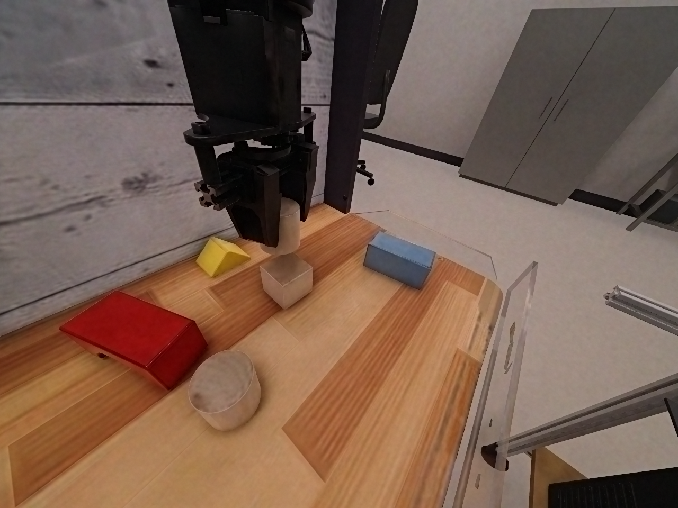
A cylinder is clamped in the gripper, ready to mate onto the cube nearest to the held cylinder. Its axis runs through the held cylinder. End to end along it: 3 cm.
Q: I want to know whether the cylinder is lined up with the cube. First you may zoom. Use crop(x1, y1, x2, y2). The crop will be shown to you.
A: crop(240, 220, 340, 320)
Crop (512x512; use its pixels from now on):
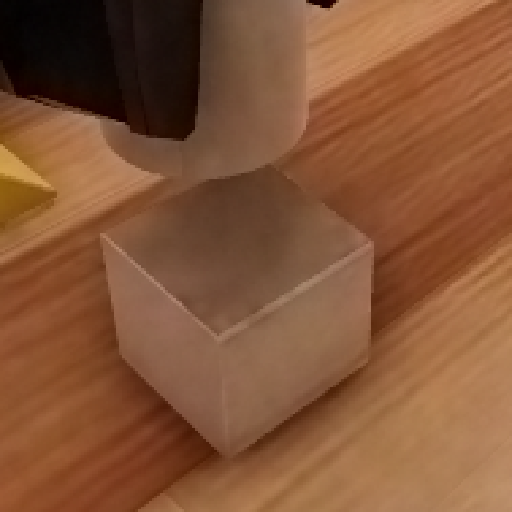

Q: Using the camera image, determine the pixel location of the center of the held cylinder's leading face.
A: [206, 116]

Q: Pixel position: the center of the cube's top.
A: [238, 235]

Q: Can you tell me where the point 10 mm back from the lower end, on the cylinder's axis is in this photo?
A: [201, 59]

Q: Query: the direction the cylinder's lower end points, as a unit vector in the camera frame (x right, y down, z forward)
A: [-0.11, 0.77, 0.63]

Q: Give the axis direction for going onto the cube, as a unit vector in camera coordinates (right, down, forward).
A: [-0.11, 0.77, 0.63]

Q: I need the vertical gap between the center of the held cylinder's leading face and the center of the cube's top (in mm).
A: 19.5 mm

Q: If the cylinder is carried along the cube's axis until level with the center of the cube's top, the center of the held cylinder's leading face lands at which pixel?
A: [214, 216]

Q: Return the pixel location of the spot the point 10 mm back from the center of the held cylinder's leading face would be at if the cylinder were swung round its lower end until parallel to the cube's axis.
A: [201, 59]

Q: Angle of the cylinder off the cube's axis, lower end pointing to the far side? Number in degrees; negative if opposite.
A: -1

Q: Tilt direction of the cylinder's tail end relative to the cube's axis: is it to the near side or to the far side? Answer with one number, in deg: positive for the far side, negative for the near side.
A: 1

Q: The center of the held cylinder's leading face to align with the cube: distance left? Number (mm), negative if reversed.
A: -3.5

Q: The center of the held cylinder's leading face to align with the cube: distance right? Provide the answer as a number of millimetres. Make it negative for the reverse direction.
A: 3.5

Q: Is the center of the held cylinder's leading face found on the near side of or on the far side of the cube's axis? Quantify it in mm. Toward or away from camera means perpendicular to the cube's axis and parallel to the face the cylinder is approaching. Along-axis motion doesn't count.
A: far side, 4.7 mm

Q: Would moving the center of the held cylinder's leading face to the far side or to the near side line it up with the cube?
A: near side

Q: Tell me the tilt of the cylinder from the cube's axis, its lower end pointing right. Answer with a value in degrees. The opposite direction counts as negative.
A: 0

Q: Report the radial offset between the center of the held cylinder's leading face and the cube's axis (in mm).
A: 5.8 mm
